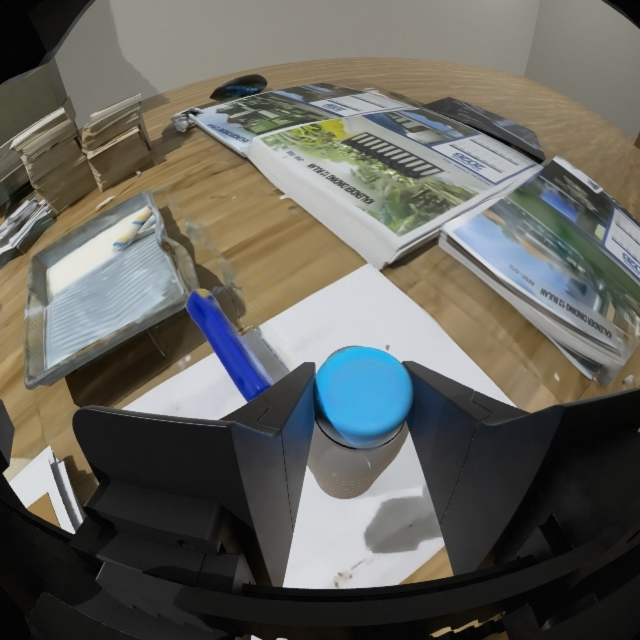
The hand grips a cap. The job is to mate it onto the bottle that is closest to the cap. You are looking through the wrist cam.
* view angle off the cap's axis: 26 degrees
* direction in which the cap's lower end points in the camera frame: [0.00, 0.66, 0.75]
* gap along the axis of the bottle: 4.7 mm
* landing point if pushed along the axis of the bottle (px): [358, 412]
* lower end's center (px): [359, 408]
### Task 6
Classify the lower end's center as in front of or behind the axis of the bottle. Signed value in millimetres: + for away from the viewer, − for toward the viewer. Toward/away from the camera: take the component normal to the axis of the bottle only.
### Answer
-14.1
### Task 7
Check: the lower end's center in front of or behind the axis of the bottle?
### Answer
in front
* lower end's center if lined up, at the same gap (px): [357, 369]
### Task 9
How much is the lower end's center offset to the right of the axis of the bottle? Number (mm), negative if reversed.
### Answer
4.3
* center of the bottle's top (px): [355, 375]
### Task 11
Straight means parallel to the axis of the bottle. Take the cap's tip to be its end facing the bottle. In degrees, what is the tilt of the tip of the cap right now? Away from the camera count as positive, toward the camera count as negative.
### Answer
-7°
